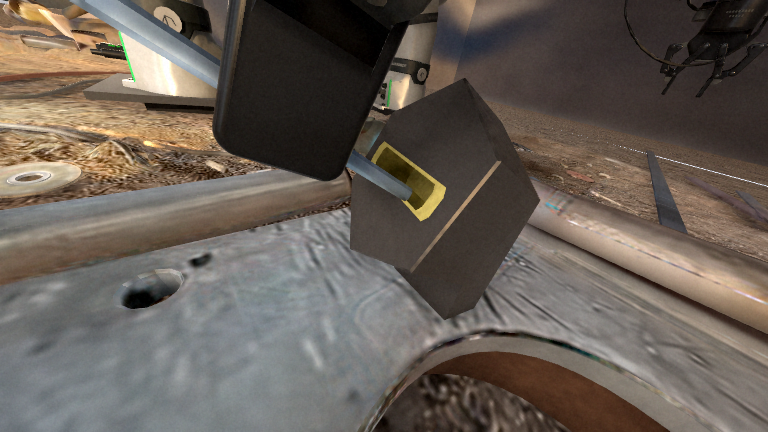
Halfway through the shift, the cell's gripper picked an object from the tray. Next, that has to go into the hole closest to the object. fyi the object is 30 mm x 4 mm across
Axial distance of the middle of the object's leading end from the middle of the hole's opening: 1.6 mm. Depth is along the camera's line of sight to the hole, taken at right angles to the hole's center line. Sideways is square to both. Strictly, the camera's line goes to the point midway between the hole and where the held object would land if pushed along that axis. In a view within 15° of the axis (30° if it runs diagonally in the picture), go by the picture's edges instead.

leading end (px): (383, 181)
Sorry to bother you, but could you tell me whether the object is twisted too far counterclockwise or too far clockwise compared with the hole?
Counterclockwise
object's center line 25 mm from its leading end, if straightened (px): (311, 143)
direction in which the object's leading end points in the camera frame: [0.71, 0.35, 0.60]
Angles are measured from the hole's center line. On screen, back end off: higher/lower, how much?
Higher, 4°
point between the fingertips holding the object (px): (281, 132)
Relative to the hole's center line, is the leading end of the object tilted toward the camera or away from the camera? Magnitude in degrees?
1° away
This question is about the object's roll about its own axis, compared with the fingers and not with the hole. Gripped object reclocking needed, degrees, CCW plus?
-18°
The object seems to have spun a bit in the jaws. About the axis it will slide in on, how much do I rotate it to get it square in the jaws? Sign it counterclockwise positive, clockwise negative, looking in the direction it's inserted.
-18°
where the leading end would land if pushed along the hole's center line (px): (387, 183)
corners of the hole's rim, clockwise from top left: (385, 145), (437, 186), (417, 212), (373, 165)
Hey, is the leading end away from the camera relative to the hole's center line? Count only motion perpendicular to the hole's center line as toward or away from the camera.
yes
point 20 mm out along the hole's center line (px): (344, 141)
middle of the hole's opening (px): (399, 173)
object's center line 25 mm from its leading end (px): (314, 138)
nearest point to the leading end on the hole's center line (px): (395, 171)
